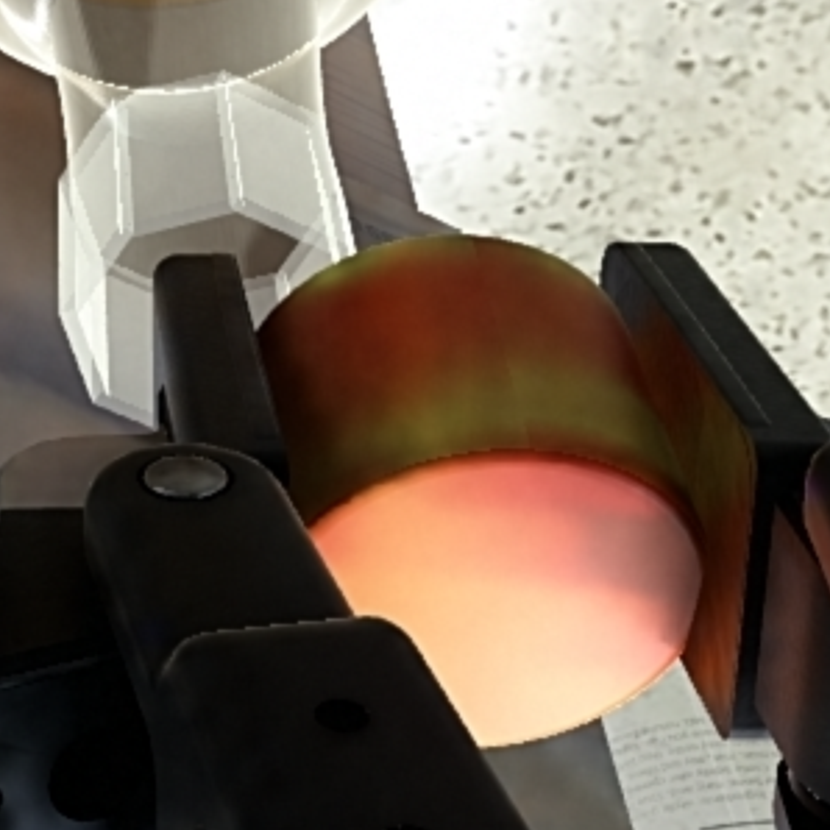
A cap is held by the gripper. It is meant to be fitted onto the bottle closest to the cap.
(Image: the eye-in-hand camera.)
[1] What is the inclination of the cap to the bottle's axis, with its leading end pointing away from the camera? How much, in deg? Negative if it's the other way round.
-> -4

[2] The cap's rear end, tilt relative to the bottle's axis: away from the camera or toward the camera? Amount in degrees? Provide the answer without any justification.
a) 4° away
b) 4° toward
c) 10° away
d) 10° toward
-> a

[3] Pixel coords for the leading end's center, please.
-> (431, 379)

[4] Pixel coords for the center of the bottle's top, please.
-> (216, 325)

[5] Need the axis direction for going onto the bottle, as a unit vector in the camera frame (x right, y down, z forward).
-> [-0.01, -0.51, 0.86]

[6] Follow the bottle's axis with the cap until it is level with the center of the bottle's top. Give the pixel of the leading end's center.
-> (414, 310)
